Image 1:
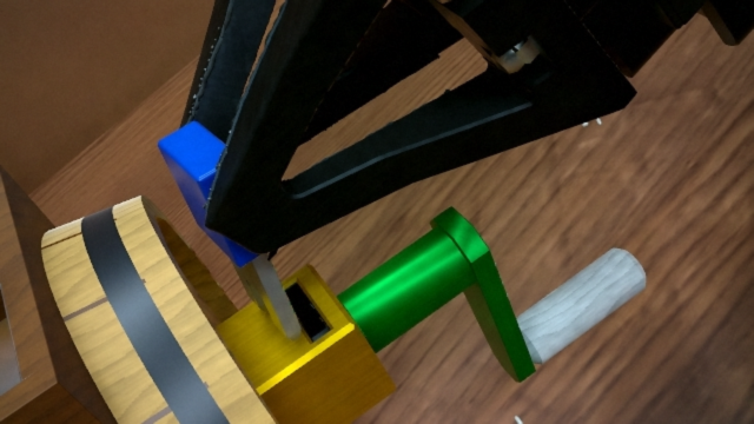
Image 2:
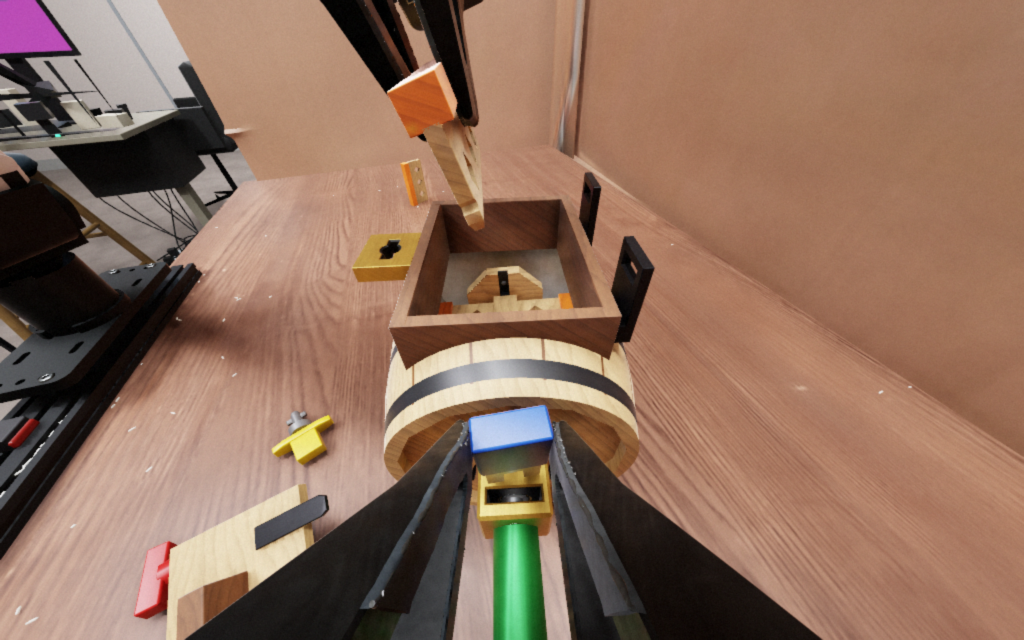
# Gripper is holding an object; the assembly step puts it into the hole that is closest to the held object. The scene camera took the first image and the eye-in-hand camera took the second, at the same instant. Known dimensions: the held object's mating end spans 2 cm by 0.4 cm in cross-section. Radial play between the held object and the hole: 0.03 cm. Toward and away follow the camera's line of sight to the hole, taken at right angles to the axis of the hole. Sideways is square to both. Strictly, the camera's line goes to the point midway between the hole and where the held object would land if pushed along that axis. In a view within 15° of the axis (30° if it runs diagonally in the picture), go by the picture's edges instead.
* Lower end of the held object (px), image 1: (278, 320)
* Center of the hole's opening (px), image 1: (303, 309)
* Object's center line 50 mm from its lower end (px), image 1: (197, 150)
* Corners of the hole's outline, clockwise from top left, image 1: (277, 291), (295, 278), (331, 328), (311, 342)
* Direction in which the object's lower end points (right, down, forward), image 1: [0.25, 0.75, 0.61]
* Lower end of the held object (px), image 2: (513, 475)
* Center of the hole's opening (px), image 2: (514, 494)
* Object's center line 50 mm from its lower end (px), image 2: (510, 428)
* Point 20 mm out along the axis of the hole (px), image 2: (512, 473)
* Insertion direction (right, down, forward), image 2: [0.03, 0.73, 0.68]
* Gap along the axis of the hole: 1.5 mm
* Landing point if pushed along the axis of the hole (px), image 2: (513, 476)
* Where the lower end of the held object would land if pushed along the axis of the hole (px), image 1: (281, 324)
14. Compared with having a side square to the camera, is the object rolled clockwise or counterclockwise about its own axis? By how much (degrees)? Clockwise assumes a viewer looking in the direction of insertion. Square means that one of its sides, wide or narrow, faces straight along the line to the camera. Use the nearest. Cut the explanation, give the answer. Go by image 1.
Counterclockwise, 11.9°
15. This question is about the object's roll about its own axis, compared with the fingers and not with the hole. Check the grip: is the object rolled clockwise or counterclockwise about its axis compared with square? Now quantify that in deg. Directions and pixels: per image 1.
Counterclockwise, 10.2°
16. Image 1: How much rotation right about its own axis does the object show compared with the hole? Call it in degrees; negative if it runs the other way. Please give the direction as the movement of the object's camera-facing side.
7.1
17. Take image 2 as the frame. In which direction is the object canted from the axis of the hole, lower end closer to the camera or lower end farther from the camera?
Farther
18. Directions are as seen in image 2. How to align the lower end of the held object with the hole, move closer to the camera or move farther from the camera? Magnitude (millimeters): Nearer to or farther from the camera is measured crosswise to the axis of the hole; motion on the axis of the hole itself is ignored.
Closer, 6.2 mm
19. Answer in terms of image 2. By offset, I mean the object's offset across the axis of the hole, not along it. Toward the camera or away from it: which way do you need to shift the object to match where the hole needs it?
Toward
